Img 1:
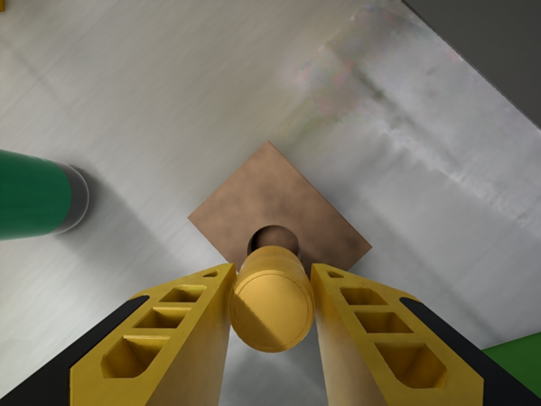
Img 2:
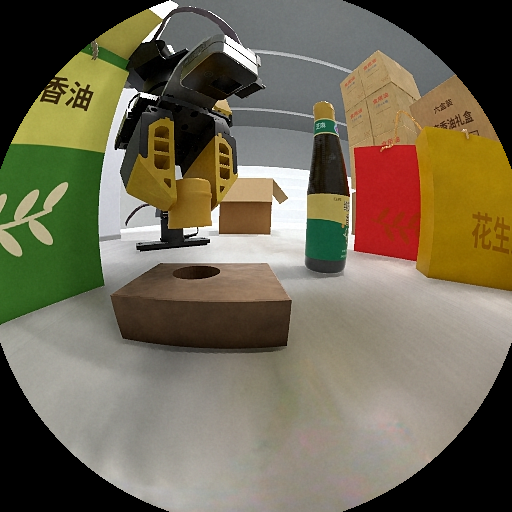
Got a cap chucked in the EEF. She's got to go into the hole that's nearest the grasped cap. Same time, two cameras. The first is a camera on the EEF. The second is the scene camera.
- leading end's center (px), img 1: (272, 277)
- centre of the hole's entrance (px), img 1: (274, 252)
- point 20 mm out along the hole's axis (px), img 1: (273, 259)
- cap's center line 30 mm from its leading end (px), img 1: (271, 306)
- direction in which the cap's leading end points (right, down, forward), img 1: [0.02, 0.01, 1.00]
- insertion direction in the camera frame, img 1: [0.04, 0.02, 1.00]
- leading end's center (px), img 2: (190, 227)
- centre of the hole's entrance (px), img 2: (196, 271)
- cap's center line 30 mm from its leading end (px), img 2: (189, 187)
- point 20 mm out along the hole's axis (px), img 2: (194, 245)
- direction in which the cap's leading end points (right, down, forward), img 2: [0.01, 0.98, 0.20]
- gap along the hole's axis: 3.35 cm
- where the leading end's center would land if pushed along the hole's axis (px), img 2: (192, 270)
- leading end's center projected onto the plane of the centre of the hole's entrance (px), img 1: (273, 261)

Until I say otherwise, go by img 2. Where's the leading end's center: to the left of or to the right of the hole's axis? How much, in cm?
left, 0.31 cm

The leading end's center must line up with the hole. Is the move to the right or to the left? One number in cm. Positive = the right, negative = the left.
0.31

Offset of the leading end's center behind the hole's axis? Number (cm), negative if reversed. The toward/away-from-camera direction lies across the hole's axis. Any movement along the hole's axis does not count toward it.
0.54

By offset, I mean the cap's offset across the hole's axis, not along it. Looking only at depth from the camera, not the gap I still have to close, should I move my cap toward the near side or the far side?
Toward the near side.
